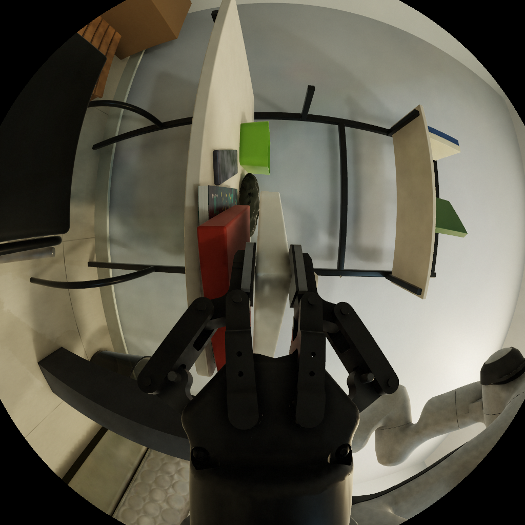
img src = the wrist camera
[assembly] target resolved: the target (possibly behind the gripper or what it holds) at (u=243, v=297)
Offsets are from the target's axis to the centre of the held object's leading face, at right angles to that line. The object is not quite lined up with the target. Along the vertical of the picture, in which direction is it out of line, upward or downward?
Upward
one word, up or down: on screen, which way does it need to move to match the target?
down
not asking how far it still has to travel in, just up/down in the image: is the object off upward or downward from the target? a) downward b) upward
b
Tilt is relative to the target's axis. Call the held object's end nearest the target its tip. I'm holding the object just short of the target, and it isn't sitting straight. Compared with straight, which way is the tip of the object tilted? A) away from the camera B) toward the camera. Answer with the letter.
B
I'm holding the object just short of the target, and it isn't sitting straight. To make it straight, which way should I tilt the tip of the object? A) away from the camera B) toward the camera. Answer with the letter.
A
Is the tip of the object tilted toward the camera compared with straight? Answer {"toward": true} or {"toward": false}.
{"toward": true}
